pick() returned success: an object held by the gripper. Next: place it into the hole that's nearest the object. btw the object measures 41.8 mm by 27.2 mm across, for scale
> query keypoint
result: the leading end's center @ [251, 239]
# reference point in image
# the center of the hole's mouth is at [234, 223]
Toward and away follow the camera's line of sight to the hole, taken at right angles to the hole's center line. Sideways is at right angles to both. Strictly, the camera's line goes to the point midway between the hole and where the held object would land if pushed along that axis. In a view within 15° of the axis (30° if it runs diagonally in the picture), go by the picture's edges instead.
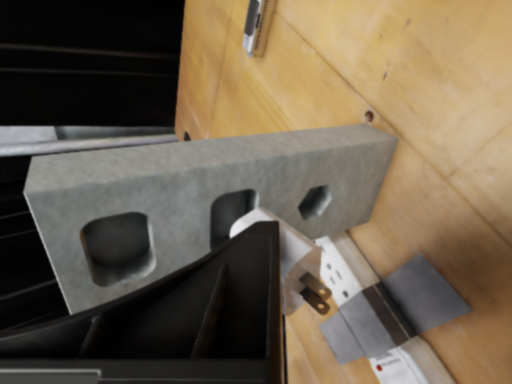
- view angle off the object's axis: 55°
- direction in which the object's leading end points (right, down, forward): [-0.64, -0.43, 0.64]
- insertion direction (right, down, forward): [-0.48, -0.49, 0.73]
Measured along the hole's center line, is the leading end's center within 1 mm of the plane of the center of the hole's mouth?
no
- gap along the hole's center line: 16.1 mm
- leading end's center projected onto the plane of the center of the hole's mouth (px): [239, 223]
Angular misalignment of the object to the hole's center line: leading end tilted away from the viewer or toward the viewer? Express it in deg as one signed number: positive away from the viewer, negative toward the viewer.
-5
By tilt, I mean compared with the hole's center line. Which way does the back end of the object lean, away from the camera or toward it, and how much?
Away from the camera, 5 degrees.
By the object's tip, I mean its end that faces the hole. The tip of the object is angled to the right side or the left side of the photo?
It is angled to the left side.
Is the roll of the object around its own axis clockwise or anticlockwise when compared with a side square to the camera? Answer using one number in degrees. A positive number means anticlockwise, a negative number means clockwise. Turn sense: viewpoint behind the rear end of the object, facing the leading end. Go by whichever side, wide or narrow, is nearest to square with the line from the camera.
-26
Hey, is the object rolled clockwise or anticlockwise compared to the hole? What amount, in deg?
13° anticlockwise
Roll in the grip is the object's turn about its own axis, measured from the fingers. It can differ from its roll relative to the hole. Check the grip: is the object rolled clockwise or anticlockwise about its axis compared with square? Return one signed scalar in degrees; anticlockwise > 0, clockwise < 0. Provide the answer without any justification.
-1
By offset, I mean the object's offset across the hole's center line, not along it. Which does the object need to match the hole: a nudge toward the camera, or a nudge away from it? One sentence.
It needs a nudge toward the camera.
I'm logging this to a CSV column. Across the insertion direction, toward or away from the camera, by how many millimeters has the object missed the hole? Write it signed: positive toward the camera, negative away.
-3.1
